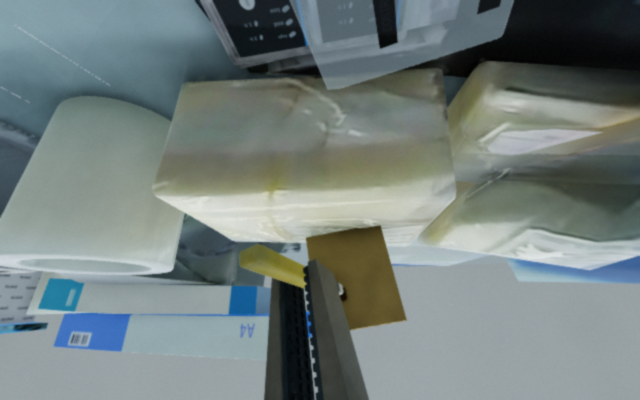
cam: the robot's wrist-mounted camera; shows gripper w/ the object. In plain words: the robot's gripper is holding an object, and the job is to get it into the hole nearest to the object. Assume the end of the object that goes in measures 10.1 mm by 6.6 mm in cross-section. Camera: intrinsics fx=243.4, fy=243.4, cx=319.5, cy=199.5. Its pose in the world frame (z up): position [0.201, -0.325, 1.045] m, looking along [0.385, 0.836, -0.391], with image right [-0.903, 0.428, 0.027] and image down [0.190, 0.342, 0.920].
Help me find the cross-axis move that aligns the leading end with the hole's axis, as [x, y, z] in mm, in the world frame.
[0.9, -0.3, 1.5]
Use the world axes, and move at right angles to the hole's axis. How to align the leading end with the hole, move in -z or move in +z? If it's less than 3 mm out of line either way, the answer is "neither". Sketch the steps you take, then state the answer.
Move right ≈ -0.9 mm, along [-0.95, 0.31, 0.03]
Move down in the image ≈ 1.5 mm, along [0.03, -0.01, 1.00]
z: -0.9 × 0.03 + 1.5 × 1.0 = 1.5 mm
So: neither
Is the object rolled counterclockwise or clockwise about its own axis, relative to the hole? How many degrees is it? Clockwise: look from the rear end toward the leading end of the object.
counterclockwise, 5°
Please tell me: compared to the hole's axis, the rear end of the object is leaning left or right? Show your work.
Leading end at (336, 291)
50 mm back along its center line: (295, 274)
If it were straight, that would be at (329, 286)
The difference has a component of 35.4 px left
At about 2.17 px/mm, that's 35.4 / 2.17 = 16.3 mm
Its rear end leans asin(16.3 / 50) = 19° that way, so its leading end points right
So: left
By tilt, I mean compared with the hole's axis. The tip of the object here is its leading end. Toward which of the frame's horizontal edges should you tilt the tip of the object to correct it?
Toward the top edge
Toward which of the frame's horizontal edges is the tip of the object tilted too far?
Toward the bottom edge
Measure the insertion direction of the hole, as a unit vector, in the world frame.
[0.31, 0.95, 0.00]
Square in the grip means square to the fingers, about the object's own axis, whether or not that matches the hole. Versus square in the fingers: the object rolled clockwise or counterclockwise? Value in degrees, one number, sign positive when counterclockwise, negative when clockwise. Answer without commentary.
-2
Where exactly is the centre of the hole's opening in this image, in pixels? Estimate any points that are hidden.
(336, 294)
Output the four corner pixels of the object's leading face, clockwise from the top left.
(328, 288), (342, 283), (344, 294), (330, 298)
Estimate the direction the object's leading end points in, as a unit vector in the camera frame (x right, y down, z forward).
[0.44, 0.45, 0.78]
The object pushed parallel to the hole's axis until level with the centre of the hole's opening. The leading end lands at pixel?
(337, 291)
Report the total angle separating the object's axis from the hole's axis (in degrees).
20°
